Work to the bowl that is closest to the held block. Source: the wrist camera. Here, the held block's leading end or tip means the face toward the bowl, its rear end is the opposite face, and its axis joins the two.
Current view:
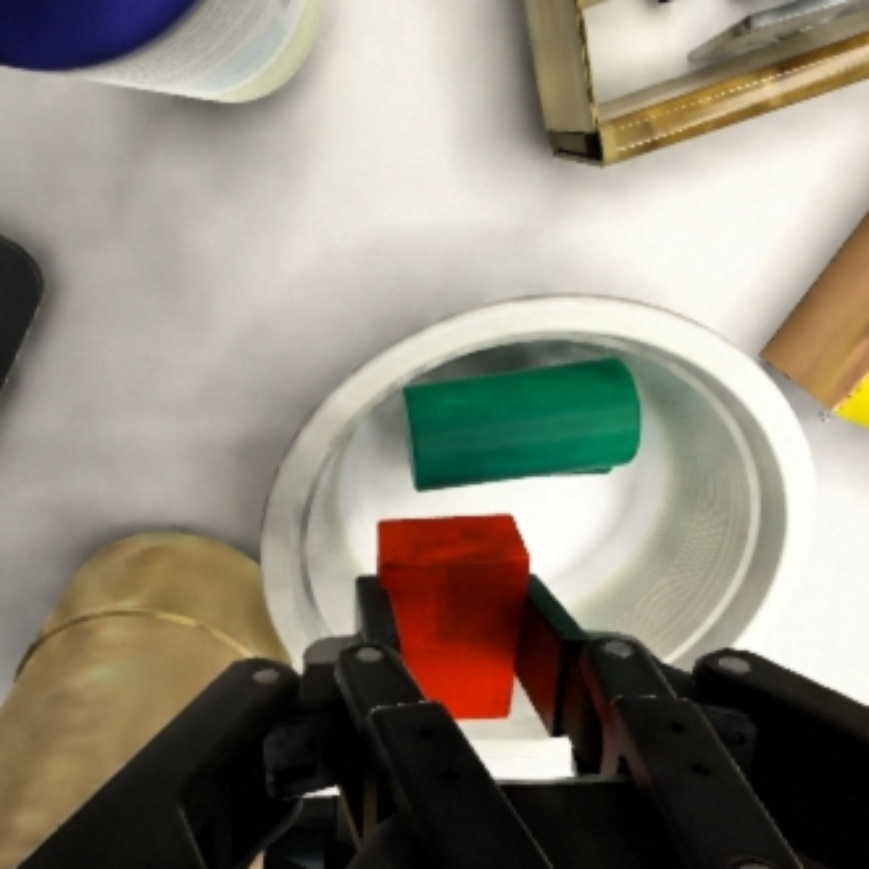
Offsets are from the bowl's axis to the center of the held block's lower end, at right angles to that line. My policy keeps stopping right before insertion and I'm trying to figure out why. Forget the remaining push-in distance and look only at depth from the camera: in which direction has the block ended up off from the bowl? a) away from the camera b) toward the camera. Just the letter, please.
b
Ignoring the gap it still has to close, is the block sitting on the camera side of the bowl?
Yes
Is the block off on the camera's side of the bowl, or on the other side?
the camera's side
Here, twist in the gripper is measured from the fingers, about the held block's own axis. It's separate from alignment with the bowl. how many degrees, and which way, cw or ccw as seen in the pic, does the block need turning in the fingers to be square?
2° cw
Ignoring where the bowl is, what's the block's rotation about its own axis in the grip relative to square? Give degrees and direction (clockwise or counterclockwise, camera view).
2° counterclockwise
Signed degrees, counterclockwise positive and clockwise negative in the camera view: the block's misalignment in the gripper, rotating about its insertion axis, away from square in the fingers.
2°
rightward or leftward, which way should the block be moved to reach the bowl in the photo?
rightward
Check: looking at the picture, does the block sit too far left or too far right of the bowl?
Too far left
